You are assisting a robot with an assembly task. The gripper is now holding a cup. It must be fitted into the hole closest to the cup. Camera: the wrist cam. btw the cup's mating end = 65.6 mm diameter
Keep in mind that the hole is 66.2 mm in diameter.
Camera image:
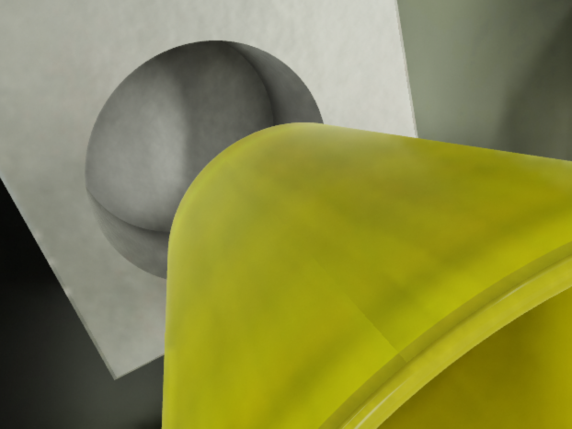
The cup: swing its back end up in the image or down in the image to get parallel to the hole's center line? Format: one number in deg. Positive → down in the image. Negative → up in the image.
1

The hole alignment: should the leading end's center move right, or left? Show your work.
Leading end at (291, 243), hole at (216, 170)
Gap along the axis ≈ 33.4 mm
Pushed straight in, it lands at (239, 195)
Its miss has a component of 22.0 px right
Scale that way ≈ 3.55 px/mm
Offset = 22.0 / 3.55 = 6.2 mm
=> Left

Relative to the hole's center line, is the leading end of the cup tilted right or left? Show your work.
Leading end at (291, 243)
50 mm back along its center line: (409, 382)
If it were straight, that would be at (438, 378)
The difference has a component of 30.2 px left
At about 5.98 px/mm, that's 30.2 / 5.98 = 5.1 mm
Its back end leans asin(5.1 / 50) = 6° that way, so its leading end points right
=> Right

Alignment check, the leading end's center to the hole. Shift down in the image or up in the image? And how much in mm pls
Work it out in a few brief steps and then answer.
Leading end at (291, 243), hole at (216, 170)
Gap along the axis ≈ 33.4 mm
Pushed straight in, it lands at (239, 195)
Its miss has a component of 27.7 px down in the image
Scale that way ≈ 3.51 px/mm
Offset = 27.7 / 3.51 = 7.9 mm
=> Up, 7.9 mm

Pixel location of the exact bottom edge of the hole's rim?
(221, 280)

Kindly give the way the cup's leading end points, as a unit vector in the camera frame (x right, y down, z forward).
[-0.31, -0.34, 0.89]
